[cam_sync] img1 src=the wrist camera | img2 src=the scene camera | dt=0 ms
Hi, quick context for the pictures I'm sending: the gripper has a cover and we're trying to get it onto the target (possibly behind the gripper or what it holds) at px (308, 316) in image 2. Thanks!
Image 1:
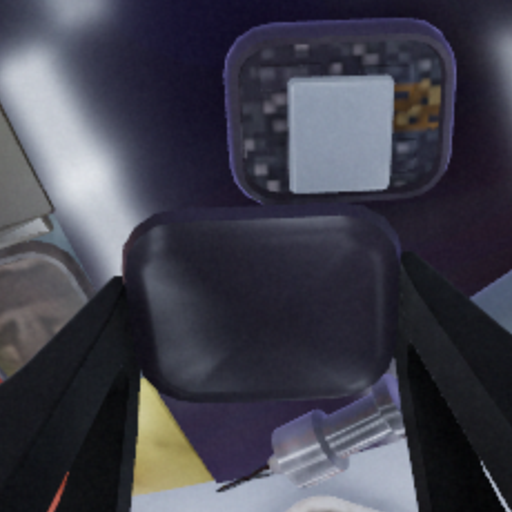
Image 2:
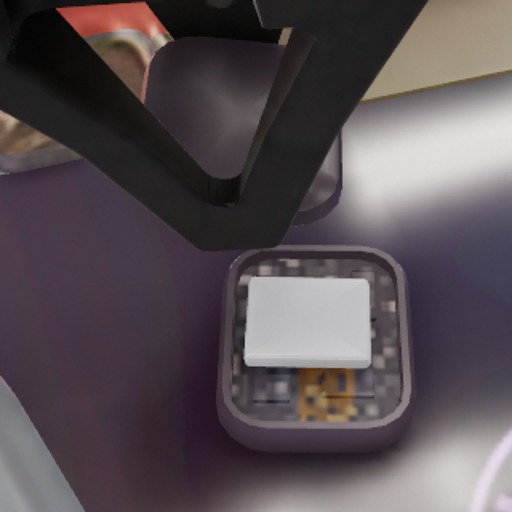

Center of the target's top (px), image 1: (341, 139)
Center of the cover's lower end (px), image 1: (263, 306)
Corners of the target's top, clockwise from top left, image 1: (287, 81), (396, 78), (390, 192), (289, 196)
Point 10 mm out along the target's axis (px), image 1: (348, 163)
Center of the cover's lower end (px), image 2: (240, 132)
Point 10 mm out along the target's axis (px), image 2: (309, 285)
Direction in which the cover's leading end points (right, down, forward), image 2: [-0.13, 0.59, 0.80]
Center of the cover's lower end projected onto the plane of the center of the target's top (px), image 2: (246, 251)
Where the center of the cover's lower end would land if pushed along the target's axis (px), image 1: (260, 200)
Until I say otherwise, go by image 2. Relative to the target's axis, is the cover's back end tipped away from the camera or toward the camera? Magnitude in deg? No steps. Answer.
0.4° toward
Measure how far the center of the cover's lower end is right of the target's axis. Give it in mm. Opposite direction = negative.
-11.9
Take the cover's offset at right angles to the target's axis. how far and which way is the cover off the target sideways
11.9 mm left
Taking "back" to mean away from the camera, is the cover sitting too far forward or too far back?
too far back
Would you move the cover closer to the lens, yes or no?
Yes
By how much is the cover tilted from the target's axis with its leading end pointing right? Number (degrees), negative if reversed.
-6.3
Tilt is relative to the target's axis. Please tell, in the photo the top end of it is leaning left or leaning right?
right
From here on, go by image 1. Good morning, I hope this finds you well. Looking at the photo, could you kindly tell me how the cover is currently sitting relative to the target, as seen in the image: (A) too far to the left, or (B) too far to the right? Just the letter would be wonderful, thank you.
A
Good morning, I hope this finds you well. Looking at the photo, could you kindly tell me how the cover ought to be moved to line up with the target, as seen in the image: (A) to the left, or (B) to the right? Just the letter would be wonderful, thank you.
B
